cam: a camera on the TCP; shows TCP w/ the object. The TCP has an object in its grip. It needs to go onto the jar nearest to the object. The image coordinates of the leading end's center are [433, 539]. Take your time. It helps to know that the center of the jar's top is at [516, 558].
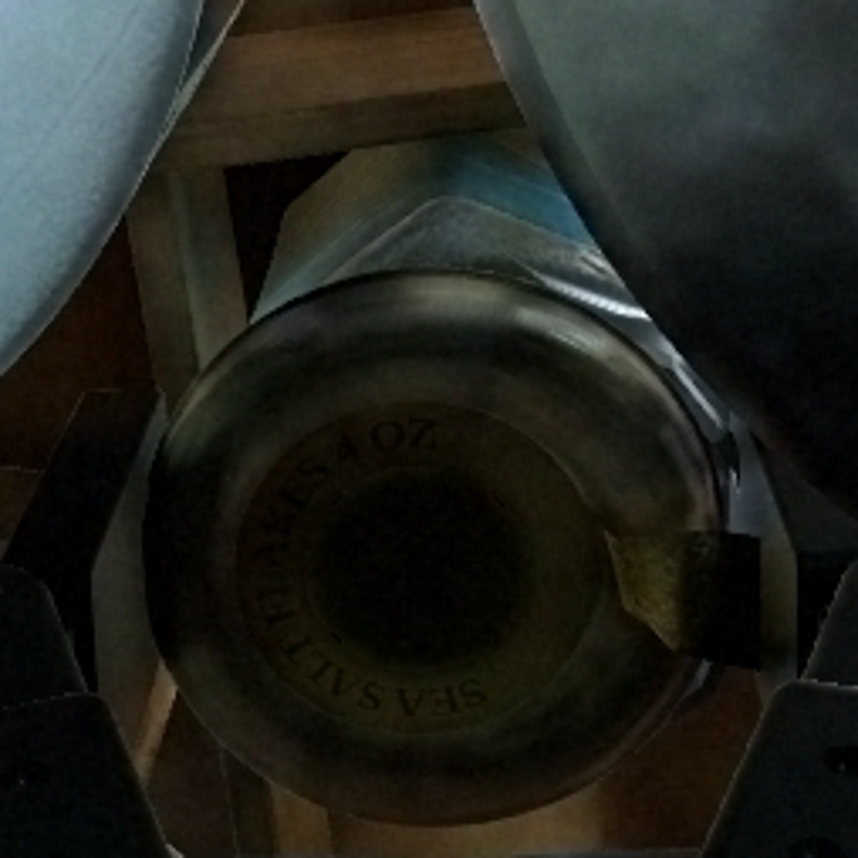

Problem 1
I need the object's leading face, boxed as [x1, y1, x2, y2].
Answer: [145, 265, 722, 794]
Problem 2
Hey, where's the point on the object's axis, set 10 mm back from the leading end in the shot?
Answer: [432, 594]
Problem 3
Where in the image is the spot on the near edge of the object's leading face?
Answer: [432, 263]
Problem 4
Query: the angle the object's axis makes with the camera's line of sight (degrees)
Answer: 26
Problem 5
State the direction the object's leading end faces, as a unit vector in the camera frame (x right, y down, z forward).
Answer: [-0.01, -0.25, 0.97]
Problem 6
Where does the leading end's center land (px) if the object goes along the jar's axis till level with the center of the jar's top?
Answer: [434, 524]
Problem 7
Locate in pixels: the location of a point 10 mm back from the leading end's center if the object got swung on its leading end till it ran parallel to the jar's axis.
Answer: [431, 594]
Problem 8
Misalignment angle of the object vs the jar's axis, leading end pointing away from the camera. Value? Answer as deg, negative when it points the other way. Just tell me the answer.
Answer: 0
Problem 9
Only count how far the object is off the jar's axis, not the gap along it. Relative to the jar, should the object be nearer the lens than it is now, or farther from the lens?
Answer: Farther
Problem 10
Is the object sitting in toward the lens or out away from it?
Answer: in
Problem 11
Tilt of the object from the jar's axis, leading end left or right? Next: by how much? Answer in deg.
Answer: 0°
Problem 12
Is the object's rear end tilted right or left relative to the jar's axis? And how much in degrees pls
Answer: 0°
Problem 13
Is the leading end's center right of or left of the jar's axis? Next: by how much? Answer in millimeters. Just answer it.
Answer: 7.2 mm left
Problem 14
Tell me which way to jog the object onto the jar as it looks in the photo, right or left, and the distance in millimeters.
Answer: Right, 7.2 millimeters
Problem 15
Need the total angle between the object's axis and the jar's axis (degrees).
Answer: 1
